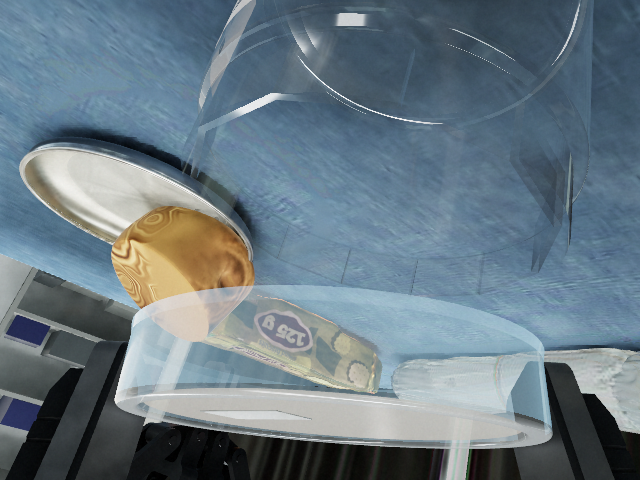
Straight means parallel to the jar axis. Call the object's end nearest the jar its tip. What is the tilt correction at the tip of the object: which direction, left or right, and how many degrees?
Right, 11°
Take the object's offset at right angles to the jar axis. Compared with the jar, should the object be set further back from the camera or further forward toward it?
Further forward
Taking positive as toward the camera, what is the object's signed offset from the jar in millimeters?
-13.8 mm
